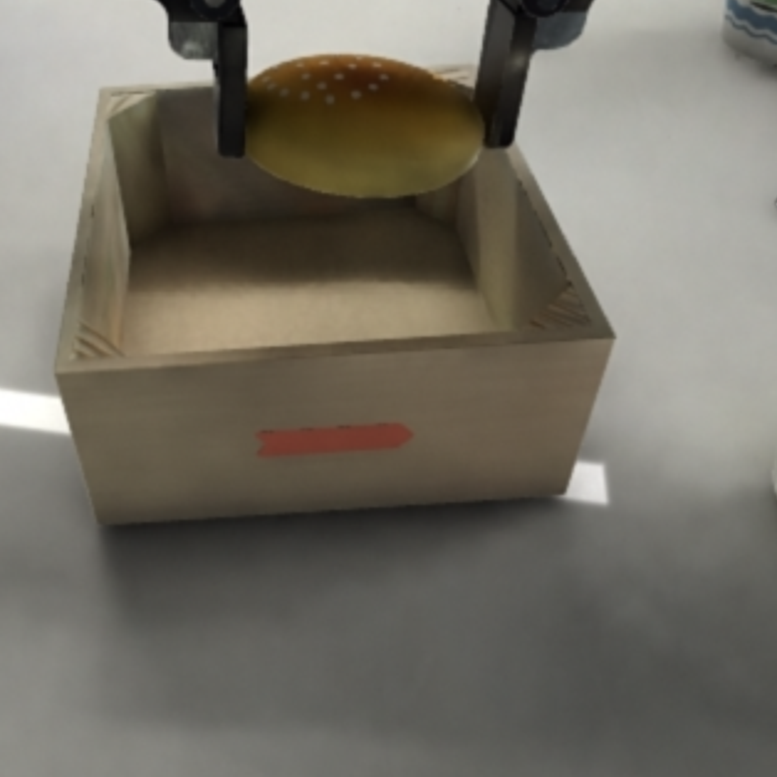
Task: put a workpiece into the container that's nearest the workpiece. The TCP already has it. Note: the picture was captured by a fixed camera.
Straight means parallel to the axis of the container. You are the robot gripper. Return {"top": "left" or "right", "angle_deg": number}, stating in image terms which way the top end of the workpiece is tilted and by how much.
{"top": "right", "angle_deg": 4}

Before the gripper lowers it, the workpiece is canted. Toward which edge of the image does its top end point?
Right

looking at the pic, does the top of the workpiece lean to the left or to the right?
right

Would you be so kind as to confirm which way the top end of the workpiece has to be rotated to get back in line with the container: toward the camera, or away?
Toward

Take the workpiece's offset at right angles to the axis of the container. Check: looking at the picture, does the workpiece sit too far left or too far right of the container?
Too far right

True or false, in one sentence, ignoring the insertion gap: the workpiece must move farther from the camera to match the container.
False, it must not move farther from the camera.

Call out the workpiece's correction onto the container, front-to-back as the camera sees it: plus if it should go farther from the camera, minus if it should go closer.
-5 mm
